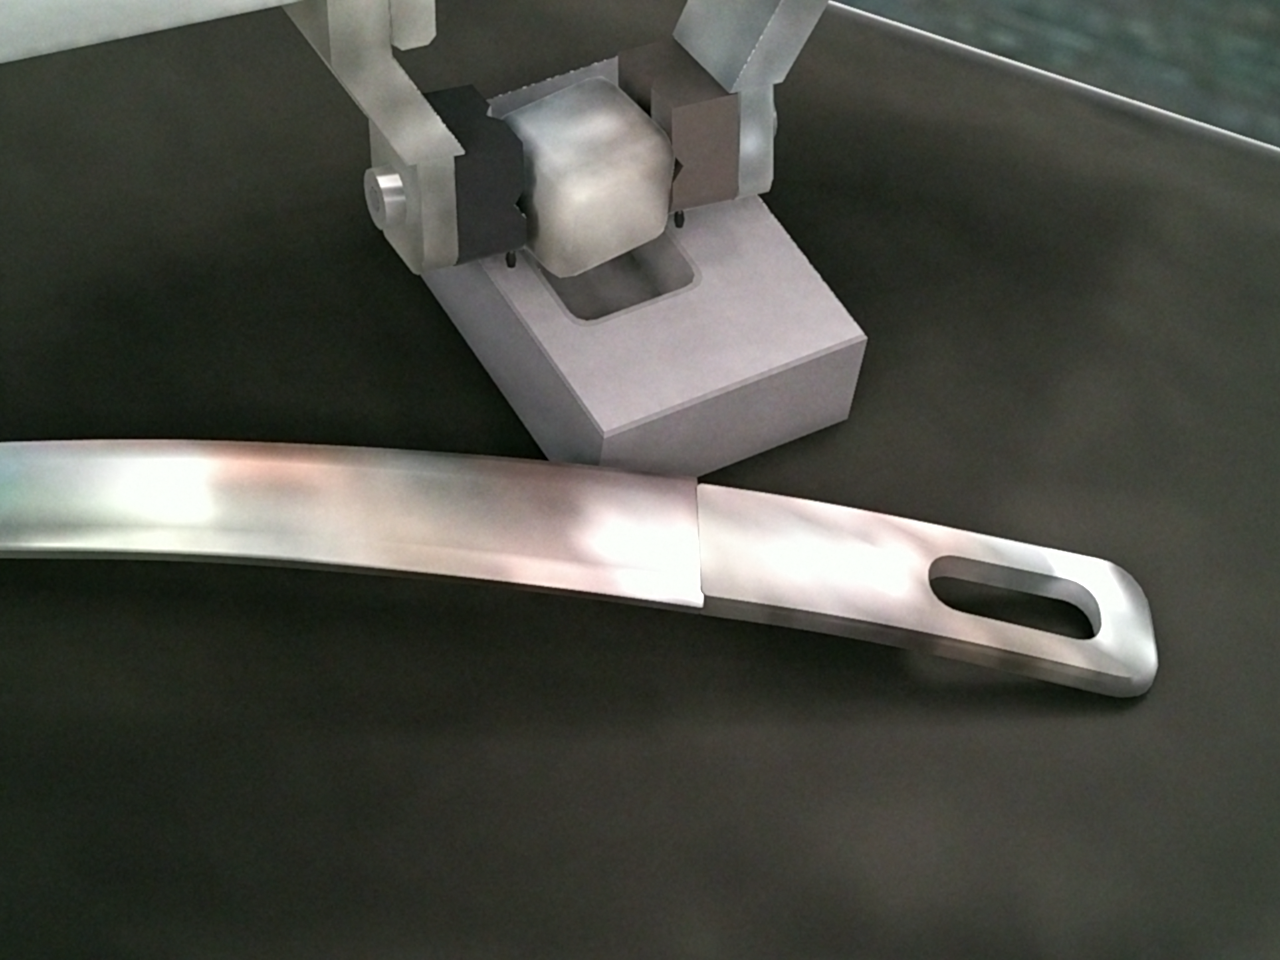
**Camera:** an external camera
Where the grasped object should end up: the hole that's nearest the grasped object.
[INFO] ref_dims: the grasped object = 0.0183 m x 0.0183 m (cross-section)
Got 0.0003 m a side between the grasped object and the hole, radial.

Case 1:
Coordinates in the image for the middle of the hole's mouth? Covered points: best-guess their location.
[605, 254]
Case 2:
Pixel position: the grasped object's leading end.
[575, 226]
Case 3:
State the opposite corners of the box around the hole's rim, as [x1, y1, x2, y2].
[509, 185, 702, 325]
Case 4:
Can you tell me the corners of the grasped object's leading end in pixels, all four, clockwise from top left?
[484, 214], [592, 165], [667, 239], [559, 290]
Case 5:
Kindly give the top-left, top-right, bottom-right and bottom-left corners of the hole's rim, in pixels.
[509, 228], [630, 185], [702, 281], [579, 325]
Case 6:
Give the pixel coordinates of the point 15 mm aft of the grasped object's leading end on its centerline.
[584, 143]
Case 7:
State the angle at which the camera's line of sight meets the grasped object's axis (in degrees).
46 degrees
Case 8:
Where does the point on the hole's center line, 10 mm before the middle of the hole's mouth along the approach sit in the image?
[613, 203]
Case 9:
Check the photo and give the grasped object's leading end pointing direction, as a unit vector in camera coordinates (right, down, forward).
[-0.09, 0.67, 0.74]
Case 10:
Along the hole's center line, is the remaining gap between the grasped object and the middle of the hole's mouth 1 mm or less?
no
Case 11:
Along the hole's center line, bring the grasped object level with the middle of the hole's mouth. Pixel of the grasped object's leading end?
[572, 248]
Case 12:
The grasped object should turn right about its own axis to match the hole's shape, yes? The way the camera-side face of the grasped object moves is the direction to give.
no
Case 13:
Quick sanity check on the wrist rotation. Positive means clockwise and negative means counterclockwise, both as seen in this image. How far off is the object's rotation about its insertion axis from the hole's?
-6°
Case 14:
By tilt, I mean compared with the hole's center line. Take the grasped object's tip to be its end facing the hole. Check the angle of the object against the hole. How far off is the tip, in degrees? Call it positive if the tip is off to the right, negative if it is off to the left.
+2°
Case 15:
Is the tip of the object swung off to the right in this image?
Yes.
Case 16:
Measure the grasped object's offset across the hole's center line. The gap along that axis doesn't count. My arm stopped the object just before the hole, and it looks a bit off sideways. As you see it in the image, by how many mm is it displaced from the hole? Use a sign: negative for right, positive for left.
+4.4 mm
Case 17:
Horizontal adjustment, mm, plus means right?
4.4 mm
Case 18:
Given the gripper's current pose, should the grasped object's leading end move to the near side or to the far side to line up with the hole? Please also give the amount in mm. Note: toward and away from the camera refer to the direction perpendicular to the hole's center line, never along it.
near side, 0.2 mm
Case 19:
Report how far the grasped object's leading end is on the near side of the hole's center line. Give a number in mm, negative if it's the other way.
-0.2
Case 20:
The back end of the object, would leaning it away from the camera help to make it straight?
No
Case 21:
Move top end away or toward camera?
toward
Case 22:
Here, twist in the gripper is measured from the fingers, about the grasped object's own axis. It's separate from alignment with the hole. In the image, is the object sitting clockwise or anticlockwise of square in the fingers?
anticlockwise
